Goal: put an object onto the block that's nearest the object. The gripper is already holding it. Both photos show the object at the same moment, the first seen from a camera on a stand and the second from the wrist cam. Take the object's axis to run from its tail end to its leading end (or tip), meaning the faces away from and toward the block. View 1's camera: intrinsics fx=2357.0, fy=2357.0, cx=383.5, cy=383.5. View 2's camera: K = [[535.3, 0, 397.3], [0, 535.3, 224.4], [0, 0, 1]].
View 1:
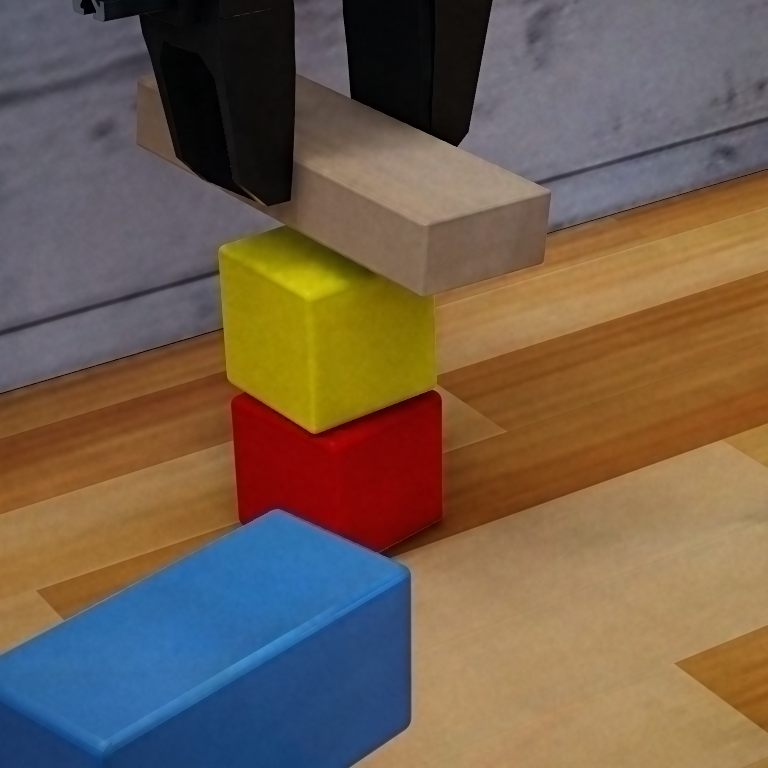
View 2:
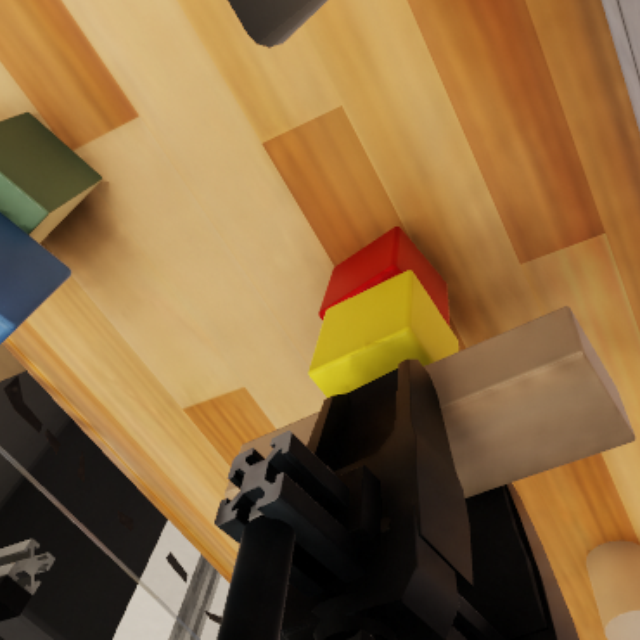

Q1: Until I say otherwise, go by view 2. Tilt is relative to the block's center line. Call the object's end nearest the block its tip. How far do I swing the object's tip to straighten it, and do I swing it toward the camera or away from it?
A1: 4°, away from the camera

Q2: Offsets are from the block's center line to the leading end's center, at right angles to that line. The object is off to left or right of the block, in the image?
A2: Right

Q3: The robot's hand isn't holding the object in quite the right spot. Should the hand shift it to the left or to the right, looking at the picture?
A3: It should shift it to the left.

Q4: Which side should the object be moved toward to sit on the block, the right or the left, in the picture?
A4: left

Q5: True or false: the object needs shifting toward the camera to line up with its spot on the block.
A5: True

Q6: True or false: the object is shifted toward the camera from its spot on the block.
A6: False

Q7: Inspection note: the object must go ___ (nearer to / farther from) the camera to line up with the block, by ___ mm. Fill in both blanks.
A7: Nearer to, 1.7 mm
